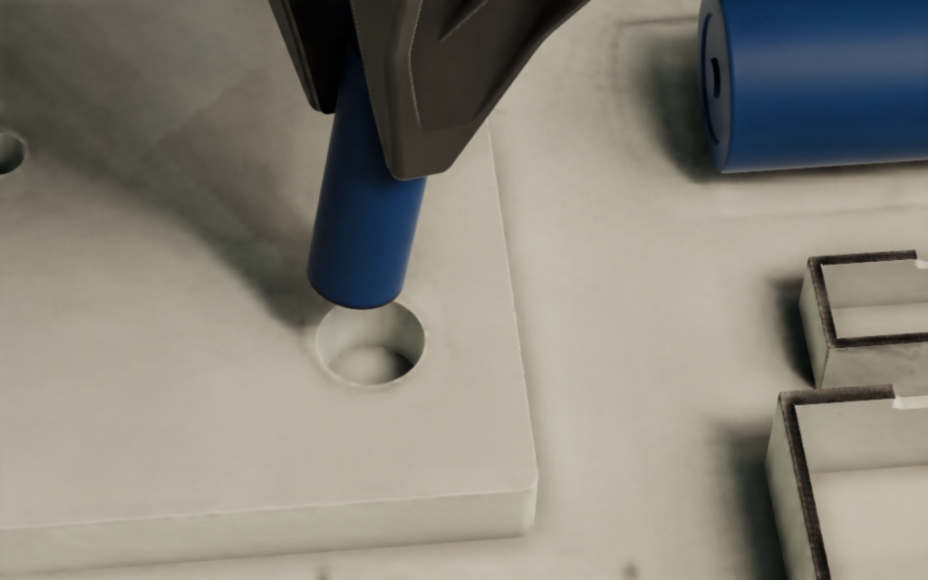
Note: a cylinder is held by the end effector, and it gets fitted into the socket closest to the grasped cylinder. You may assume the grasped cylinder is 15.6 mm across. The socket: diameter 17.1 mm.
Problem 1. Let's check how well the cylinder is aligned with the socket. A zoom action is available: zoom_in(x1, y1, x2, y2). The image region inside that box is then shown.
zoom_in(170, 100, 540, 470)
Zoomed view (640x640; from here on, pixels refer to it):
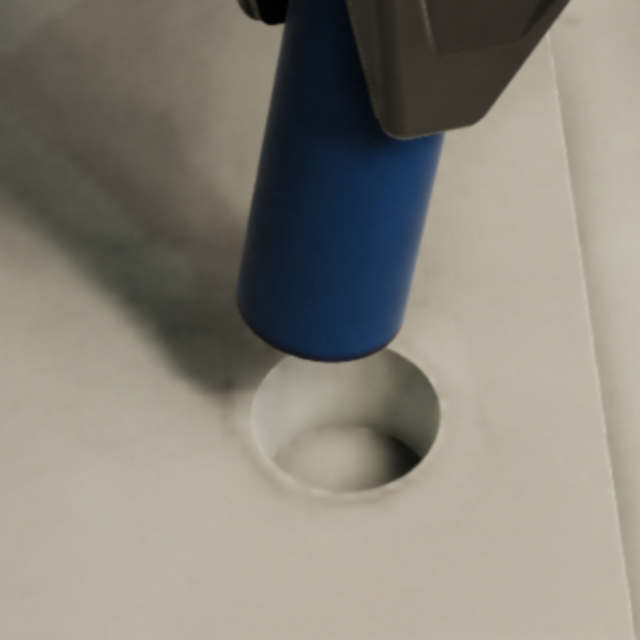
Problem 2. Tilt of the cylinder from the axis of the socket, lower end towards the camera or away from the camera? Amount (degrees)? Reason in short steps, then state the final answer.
Lower end at [319, 304]
20 mm back along its center line: [352, 146]
If it were straight, that would be at [318, 166]
The difference has a component of 22.7 px away from the camera
At about 8.82 px/mm, that's 22.7 / 8.82 = 2.6 mm
Its tail end leans asin(2.6 / 20) = 7° that way, so its lower end points towards the camera
Final answer: towards, 7 deg
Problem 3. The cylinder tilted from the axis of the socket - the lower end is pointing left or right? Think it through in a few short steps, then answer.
Lower end at [319, 304]
20 mm back along its center line: [352, 146]
If it were straight, that would be at [318, 166]
The difference has a component of 34.2 px right
At about 11.4 px/mm, that's 34.2 / 11.4 = 3.0 mm
Its tail end leans asin(3.0 / 20) = 9° that way, so its lower end points left
Final answer: left
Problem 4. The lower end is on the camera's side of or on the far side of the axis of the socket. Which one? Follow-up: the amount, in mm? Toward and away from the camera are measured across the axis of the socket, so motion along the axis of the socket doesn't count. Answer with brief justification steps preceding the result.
Lower end at [319, 304], socket at [346, 414]
Gap along the axis ≈ 13.6 mm
Pushed straight in, it lands at [320, 392]
Its miss has a component of 21.8 px away from the camera
Scale that way ≈ 8.66 px/mm
Offset = 21.8 / 8.66 = 2.5 mm
Final answer: far side, 2.5 mm
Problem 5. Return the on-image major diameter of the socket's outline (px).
186 px
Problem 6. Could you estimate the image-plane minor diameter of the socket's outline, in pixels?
148 px
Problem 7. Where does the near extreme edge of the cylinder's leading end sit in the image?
[321, 366]
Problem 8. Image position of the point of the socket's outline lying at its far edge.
[345, 340]
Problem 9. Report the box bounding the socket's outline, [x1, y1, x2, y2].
[253, 341, 438, 490]
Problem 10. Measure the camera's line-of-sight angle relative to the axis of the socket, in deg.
36 deg
